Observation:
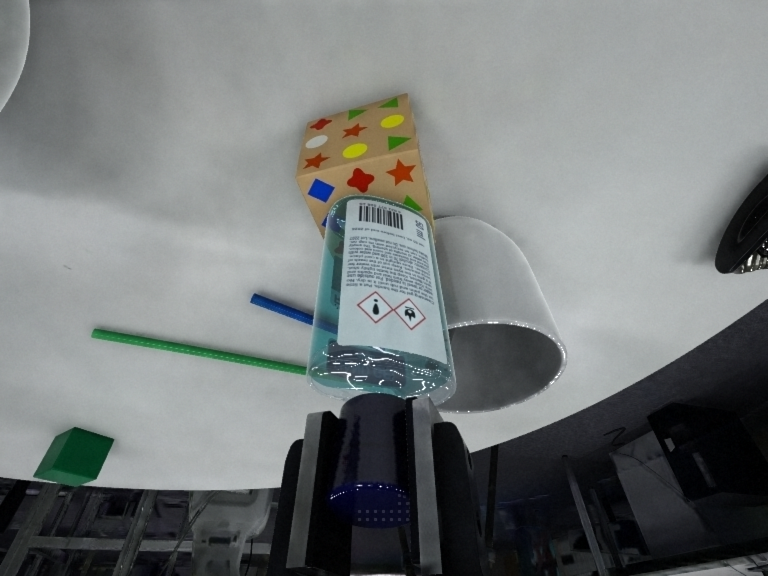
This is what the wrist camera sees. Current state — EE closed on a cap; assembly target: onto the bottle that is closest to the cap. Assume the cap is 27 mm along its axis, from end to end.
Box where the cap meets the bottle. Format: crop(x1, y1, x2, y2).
crop(290, 300, 490, 500)
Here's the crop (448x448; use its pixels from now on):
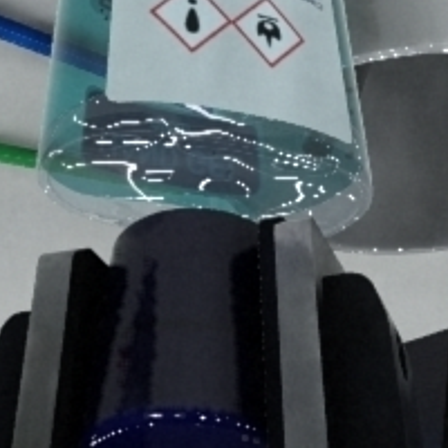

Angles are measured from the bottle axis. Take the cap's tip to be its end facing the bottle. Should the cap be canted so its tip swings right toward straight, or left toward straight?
Left

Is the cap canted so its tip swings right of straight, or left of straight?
Right

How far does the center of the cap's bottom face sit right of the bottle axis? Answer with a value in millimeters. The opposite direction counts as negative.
-1.5

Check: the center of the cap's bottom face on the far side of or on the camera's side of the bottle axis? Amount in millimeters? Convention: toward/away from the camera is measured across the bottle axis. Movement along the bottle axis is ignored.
camera's side, 0.5 mm

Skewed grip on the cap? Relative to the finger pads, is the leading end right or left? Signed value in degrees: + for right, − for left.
0

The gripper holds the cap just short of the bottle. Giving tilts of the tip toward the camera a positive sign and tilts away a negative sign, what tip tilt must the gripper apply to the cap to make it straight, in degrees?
+10°

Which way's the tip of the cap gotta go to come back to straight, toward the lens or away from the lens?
Toward

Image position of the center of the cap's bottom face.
[199, 261]

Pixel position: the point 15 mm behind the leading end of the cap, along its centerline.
[192, 369]

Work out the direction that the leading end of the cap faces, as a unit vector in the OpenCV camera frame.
[0.05, -0.61, 0.79]

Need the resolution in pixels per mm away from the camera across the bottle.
3.3

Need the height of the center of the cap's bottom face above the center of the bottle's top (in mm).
6.0 mm

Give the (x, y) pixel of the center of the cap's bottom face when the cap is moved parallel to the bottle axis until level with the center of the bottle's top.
[198, 219]
